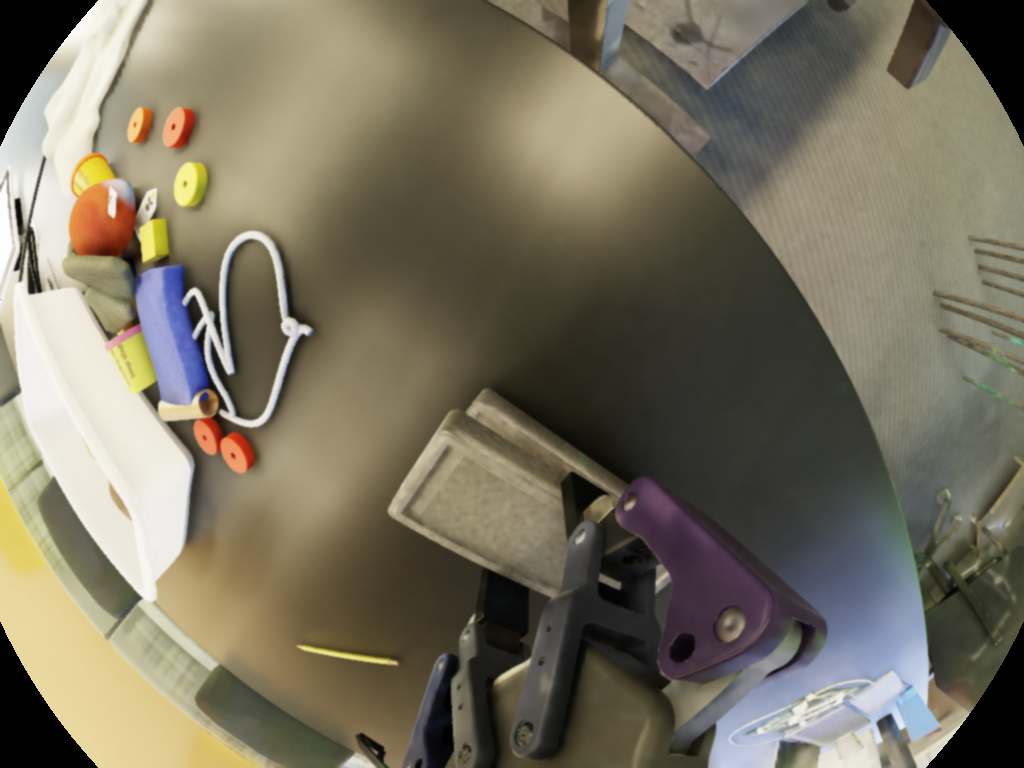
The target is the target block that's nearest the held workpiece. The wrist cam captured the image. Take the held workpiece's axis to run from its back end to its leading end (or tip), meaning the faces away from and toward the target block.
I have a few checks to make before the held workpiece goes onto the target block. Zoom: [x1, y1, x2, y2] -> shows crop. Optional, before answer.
[320, 260, 760, 700]
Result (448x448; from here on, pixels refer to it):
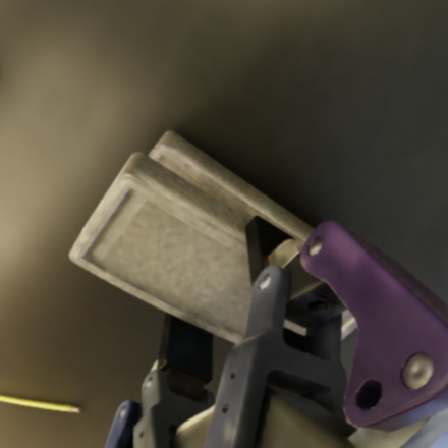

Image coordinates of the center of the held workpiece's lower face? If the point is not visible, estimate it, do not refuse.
(227, 257)

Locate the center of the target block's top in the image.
(233, 242)

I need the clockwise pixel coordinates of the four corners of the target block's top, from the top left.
(158, 140), (350, 270), (291, 318), (111, 206)

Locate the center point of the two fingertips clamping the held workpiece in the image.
(226, 271)

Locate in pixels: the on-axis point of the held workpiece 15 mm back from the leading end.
(229, 278)

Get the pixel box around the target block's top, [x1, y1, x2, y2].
[111, 140, 350, 318]

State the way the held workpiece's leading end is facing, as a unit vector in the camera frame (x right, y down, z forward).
[0.02, -0.32, 0.95]

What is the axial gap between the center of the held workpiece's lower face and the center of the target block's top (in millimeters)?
25 mm

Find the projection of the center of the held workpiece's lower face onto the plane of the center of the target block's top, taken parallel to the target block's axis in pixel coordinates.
(232, 227)

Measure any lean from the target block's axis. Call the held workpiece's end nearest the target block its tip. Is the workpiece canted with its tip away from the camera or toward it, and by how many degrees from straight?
Tip away from the camera, 2°

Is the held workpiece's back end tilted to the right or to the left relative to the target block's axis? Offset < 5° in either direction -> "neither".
Right

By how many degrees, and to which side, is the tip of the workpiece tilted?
7° to the left

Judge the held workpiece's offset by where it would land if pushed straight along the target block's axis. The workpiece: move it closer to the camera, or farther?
Farther

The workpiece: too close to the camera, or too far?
Too close

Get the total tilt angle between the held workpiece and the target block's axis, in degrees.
8°
